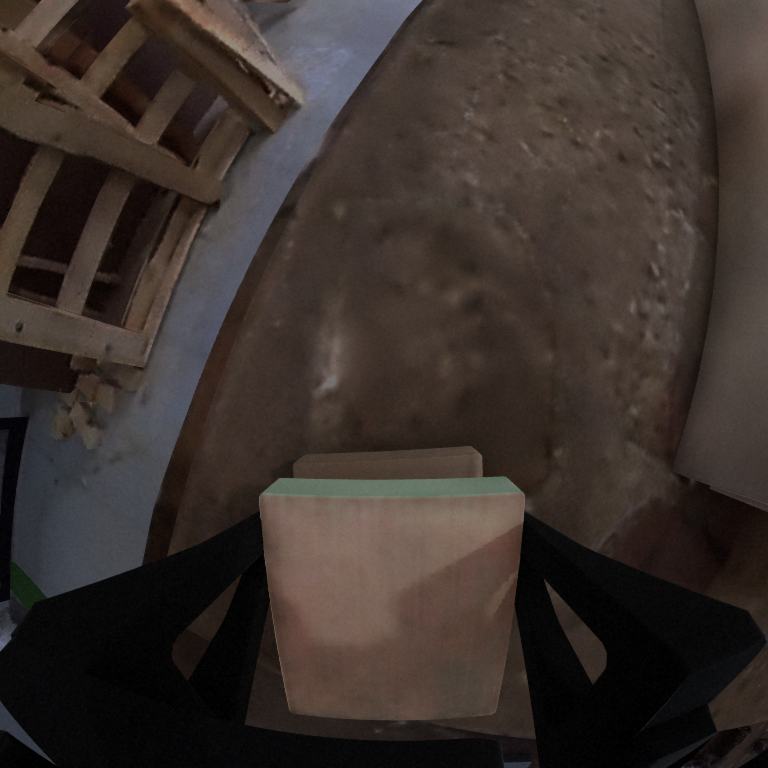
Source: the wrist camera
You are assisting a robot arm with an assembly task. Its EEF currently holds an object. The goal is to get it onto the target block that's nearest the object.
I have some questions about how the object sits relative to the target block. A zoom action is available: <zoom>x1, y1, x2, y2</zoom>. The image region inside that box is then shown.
<zoom>160, 300, 580, 720</zoom>
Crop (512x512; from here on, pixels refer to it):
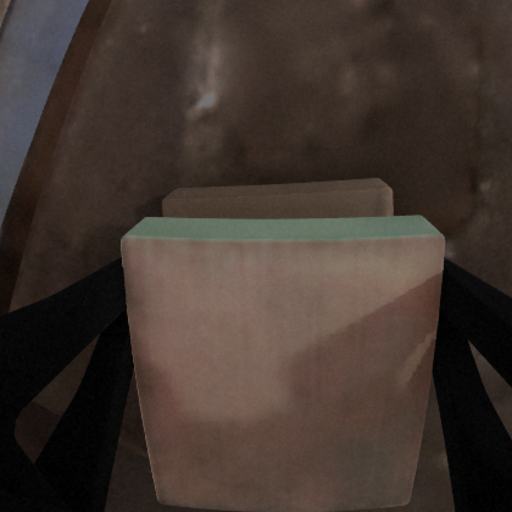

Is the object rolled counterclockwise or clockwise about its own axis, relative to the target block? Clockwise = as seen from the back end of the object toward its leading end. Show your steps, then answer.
Across its leading end, its midline runs from [154, 360] to [413, 360]
Matched to the target block, that would run from [155, 365] to [414, 355]
So it's rolled about 3° clockwise
Final answer: clockwise

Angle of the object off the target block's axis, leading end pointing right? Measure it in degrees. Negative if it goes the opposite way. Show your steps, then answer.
Leading end at [283, 366]
10 mm back along its center line: [283, 387]
If it were straight, that would be at [283, 386]
The difference has a component of 0.1 px left
At about 4.07 px/mm, that's 0.1 / 4.07 = 0.0 mm
Its back end leans asin(0.0 / 10) = 0° that way
Final answer: 0

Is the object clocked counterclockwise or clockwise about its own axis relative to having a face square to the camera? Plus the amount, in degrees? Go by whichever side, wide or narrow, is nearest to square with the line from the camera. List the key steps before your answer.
Across its leading end, its midline runs from [154, 360] to [413, 360]
Square to the camera, that would run from [154, 358] to [413, 362]
So it's rolled about 1° counterclockwise
Final answer: counterclockwise, 1 degree

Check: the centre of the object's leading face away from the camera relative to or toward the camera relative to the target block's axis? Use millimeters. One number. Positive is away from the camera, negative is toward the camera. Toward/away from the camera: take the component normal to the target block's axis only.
0.7

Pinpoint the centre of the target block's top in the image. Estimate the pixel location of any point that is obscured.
[283, 322]

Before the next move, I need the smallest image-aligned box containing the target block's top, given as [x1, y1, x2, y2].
[159, 185, 394, 424]

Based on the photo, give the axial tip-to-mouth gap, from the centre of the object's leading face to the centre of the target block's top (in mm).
26.2 mm

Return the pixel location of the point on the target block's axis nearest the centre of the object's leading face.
[282, 364]
